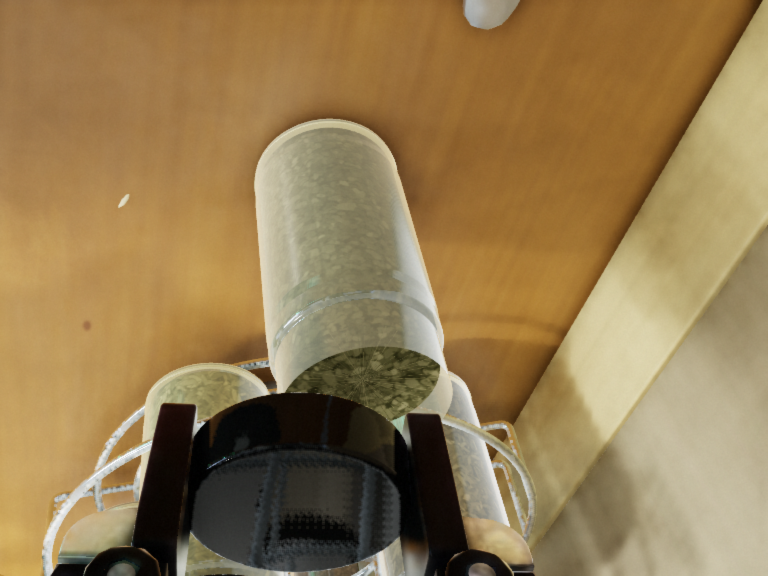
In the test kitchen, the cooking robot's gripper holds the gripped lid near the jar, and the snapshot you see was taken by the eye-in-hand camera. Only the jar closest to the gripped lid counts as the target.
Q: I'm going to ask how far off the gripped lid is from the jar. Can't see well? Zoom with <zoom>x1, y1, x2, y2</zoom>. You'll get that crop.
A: <zoom>100, 100, 570, 570</zoom>
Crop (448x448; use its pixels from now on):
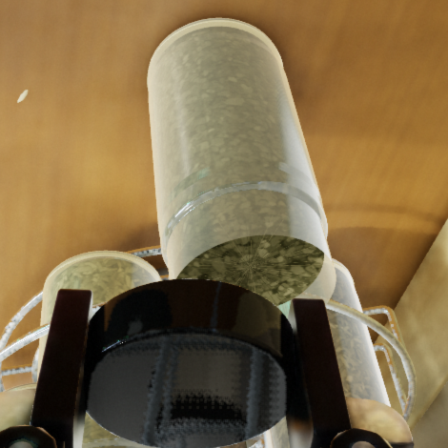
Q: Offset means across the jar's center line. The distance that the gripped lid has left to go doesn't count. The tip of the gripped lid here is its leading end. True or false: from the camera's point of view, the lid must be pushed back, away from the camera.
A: True
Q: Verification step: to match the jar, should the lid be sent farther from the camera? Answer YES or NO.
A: YES
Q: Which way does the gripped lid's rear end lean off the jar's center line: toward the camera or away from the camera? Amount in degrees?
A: 1.2° toward
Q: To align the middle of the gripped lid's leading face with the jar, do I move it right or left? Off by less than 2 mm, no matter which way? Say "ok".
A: right
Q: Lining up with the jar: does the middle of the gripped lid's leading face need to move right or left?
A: right
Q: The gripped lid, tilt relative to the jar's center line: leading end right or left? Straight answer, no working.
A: right
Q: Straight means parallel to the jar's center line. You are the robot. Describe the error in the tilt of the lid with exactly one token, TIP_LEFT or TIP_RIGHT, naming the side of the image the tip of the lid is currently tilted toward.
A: TIP_RIGHT
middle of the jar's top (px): [250, 266]
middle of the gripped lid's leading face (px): [190, 345]
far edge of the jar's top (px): [254, 312]
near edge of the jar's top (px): [244, 214]
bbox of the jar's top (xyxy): [174, 214, 323, 313]
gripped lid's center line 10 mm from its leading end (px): [189, 385]
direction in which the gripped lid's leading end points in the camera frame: [-0.05, -0.68, 0.73]
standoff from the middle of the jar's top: 23.4 mm
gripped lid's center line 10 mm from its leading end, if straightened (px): [194, 385]
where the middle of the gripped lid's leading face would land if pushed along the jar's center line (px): [182, 263]
